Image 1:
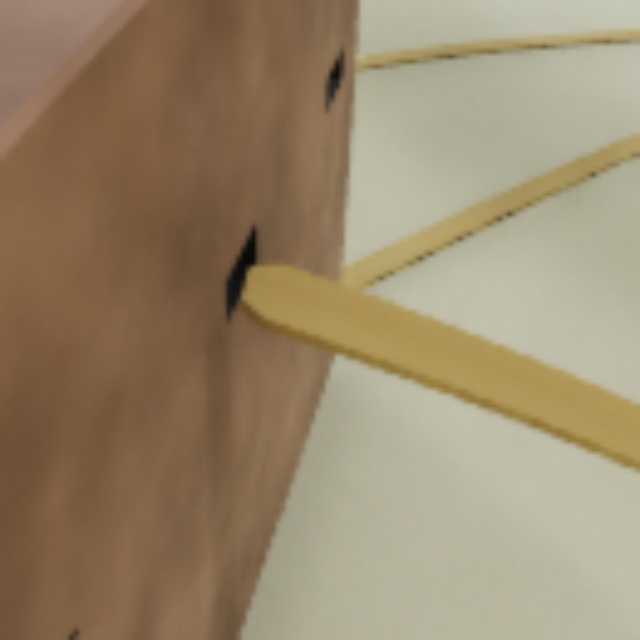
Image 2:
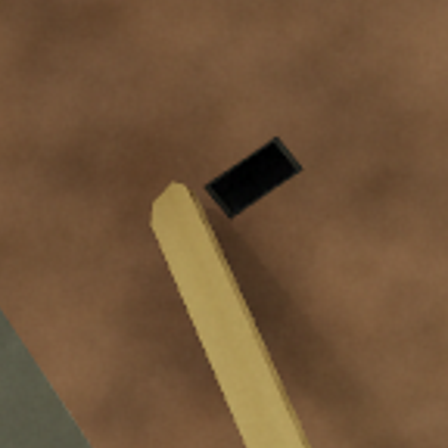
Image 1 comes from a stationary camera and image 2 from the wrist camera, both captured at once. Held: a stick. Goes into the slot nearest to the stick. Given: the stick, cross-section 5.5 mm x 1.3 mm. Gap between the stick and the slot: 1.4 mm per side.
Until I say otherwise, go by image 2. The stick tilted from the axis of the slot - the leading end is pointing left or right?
Left
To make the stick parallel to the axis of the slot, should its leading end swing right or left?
Right
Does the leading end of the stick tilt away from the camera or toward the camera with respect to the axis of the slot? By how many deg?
Toward, 10 degrees
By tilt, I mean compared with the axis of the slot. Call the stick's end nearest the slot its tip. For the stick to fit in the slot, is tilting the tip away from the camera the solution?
Yes
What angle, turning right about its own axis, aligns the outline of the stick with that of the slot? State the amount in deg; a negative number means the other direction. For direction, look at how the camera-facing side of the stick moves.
11
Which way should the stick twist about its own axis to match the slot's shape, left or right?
Right
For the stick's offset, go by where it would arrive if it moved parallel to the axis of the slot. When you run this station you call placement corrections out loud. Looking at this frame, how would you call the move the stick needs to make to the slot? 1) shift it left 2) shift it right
2
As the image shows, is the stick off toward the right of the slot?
No
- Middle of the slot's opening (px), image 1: [242, 270]
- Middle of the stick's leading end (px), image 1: [243, 286]
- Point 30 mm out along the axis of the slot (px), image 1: [600, 349]
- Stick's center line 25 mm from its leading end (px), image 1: [546, 398]
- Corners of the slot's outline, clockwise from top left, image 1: [255, 224], [255, 261], [228, 319], [227, 280]
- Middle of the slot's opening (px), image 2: [253, 178]
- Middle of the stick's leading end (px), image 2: [167, 195]
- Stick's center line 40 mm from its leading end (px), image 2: [274, 438]
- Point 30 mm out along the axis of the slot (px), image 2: [263, 316]
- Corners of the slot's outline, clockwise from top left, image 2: [209, 185], [273, 141], [297, 170], [233, 213]
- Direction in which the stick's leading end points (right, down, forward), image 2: [-0.31, -0.68, 0.66]
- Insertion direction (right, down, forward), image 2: [-0.08, -0.58, 0.81]
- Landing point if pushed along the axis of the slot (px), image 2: [167, 185]
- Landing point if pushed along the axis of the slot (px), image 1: [213, 281]
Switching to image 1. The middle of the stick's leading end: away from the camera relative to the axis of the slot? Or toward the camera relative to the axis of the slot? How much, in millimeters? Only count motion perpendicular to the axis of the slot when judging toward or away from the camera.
Toward, 8.9 mm
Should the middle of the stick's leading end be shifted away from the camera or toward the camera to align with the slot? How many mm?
Away, 8.9 mm
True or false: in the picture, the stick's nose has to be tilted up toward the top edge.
False
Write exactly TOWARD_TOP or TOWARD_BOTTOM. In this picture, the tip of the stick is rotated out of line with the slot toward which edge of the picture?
TOWARD_TOP
